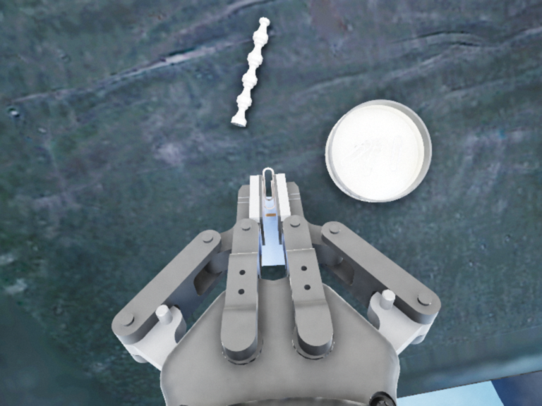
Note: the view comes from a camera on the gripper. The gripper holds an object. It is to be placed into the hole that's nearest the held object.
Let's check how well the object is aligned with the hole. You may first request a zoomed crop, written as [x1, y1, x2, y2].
[210, 140, 310, 240]
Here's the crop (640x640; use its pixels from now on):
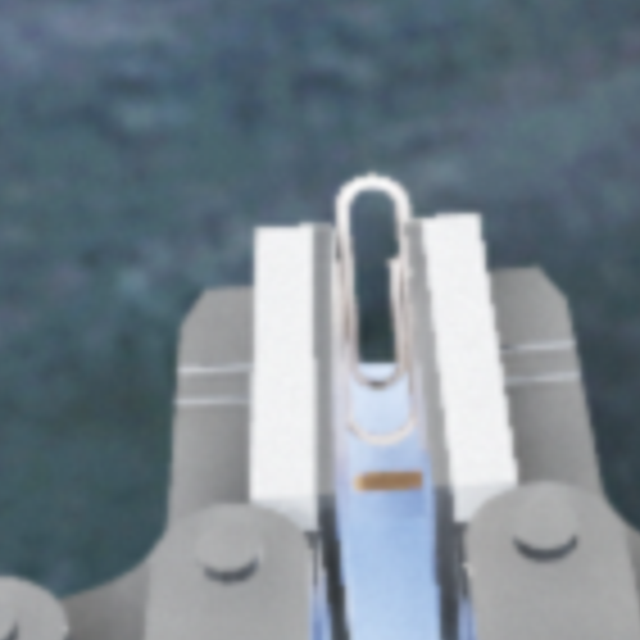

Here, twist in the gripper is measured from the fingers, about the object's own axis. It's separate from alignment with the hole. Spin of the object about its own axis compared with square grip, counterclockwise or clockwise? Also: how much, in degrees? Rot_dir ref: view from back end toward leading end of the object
0°

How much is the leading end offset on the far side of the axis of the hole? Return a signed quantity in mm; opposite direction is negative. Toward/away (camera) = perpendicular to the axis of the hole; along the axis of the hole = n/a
-1.8

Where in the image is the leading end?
x=384, y=445

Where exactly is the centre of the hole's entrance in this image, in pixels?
x=405, y=480

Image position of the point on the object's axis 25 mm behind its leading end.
x=366, y=209

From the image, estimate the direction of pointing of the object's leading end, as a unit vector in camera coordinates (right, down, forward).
[0.06, 0.87, 0.50]

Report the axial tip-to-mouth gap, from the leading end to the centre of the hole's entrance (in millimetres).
5.3 mm

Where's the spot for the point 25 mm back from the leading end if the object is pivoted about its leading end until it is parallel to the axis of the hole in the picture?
x=372, y=211

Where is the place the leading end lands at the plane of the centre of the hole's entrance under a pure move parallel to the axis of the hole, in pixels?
x=386, y=491

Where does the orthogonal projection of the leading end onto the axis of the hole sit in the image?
x=403, y=434

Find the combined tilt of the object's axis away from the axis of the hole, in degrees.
1°
